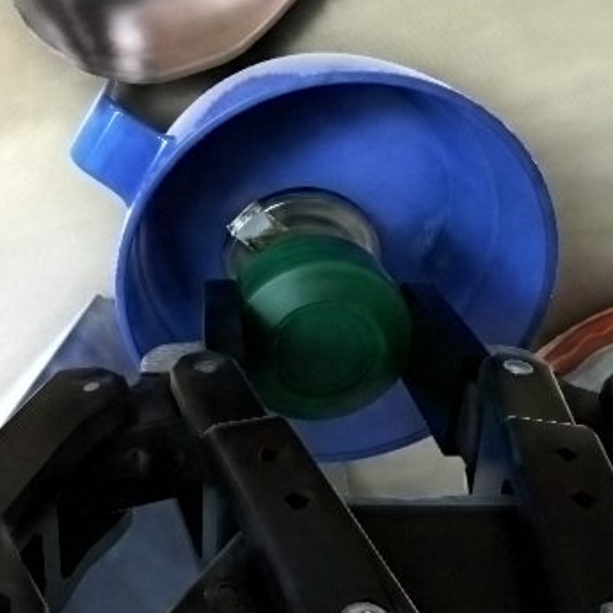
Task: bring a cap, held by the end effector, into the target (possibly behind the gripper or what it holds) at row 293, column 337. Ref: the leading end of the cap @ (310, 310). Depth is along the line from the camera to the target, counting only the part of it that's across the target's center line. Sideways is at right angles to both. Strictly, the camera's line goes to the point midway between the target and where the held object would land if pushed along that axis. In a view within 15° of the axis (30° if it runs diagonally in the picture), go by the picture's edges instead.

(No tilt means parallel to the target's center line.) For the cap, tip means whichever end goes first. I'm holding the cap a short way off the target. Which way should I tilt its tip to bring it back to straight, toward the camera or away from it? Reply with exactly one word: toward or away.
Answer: toward

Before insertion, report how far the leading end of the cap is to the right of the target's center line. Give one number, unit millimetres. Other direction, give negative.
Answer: -8

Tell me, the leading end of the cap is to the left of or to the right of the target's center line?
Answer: left
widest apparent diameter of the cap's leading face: 168 px
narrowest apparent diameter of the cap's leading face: 145 px
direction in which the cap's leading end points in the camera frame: [-0.03, -0.38, 0.92]
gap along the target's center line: 3 mm
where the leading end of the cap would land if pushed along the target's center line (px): (308, 304)
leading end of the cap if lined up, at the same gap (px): (340, 299)
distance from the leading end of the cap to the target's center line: 8 mm
